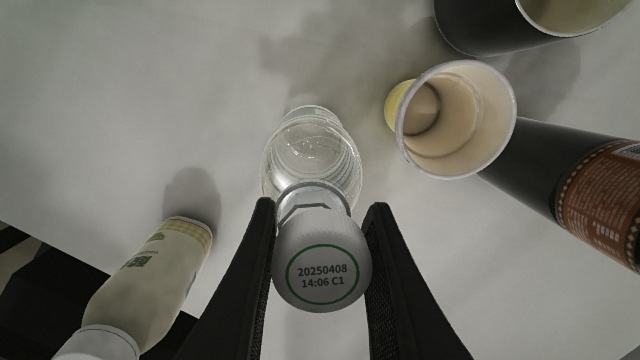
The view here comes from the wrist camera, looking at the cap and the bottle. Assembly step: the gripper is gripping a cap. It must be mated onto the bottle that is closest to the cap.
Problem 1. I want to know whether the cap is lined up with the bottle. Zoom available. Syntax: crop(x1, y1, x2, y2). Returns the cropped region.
crop(250, 150, 420, 320)
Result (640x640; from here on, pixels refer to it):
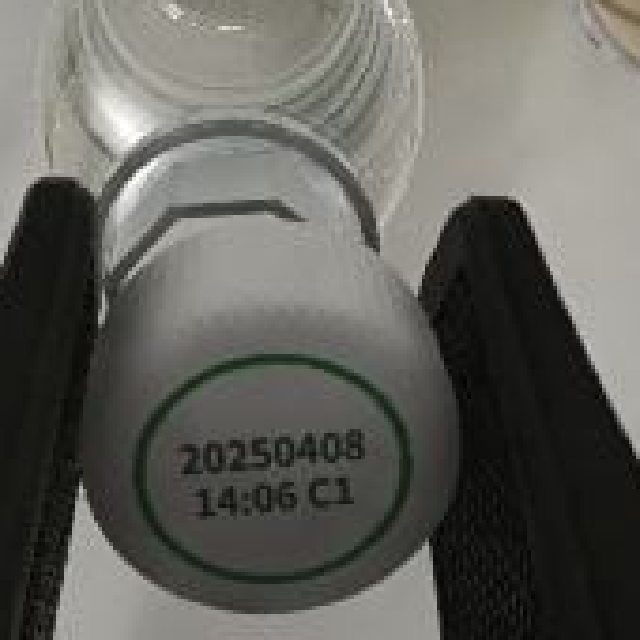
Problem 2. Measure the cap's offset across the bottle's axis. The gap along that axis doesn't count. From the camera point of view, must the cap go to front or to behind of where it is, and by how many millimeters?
To front, 2.0 mm
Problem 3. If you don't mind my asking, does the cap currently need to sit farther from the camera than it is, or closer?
closer
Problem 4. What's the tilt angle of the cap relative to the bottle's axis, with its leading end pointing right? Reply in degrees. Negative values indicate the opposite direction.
-1
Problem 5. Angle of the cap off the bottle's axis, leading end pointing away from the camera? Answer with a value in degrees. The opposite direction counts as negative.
-1
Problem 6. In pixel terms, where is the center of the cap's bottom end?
[264, 370]
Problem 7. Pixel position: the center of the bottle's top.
[234, 319]
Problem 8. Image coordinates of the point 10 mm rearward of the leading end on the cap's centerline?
[270, 440]
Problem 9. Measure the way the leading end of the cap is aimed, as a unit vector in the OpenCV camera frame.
[-0.05, -0.35, 0.93]
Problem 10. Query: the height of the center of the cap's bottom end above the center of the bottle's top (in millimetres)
5.9 mm
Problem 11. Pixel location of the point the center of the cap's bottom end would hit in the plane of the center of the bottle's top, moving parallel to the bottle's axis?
[262, 336]
